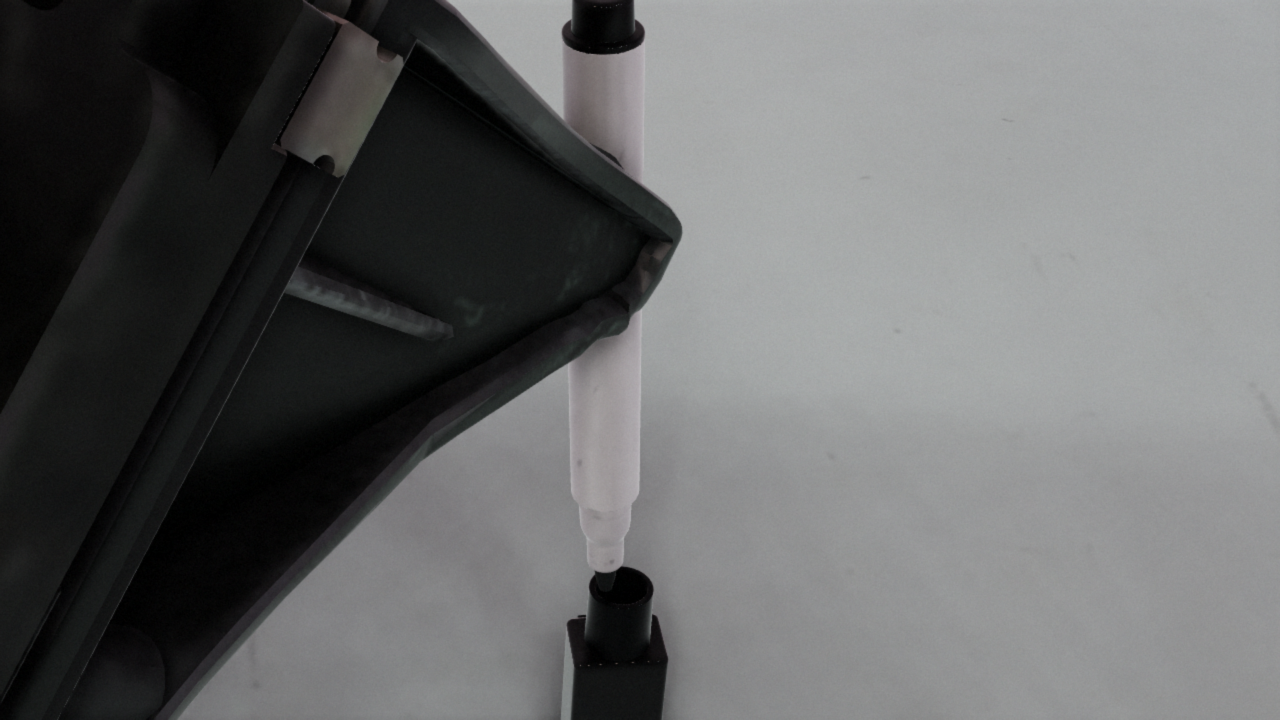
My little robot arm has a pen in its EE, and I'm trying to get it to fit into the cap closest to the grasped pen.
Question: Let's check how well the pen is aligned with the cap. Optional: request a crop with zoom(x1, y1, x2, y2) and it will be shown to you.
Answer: zoom(490, 400, 780, 690)
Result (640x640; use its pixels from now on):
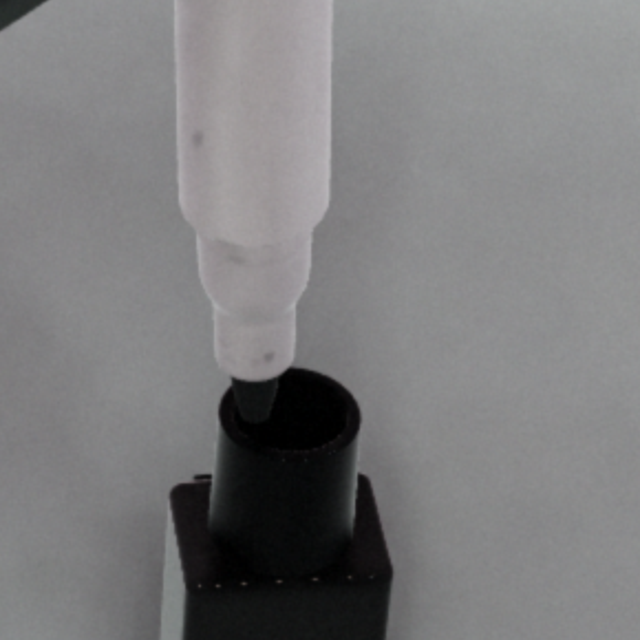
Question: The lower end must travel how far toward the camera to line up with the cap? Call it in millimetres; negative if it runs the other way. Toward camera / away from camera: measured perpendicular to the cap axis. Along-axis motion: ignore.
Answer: -2.0
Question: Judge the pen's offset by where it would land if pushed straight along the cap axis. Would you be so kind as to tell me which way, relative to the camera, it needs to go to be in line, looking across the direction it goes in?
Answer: Away from the camera
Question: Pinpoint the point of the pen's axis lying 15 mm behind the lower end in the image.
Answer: x=254, y=237
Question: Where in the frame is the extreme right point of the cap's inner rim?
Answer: x=348, y=416
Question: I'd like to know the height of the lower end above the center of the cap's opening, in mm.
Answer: 1.2 mm
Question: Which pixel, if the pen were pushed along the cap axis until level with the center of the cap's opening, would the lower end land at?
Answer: x=254, y=429
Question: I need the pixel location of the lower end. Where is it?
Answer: x=255, y=416
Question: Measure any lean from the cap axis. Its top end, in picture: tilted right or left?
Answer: left
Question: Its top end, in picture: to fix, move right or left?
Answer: right
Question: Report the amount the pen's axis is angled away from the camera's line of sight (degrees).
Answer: 46°
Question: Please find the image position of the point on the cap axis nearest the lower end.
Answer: x=291, y=398
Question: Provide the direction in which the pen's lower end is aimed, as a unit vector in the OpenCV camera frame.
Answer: [-0.01, 0.81, 0.59]
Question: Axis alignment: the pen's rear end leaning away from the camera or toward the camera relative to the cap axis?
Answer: Toward
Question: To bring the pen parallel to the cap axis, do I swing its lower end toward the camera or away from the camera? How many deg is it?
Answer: Toward, 4°
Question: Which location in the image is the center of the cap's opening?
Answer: x=290, y=412
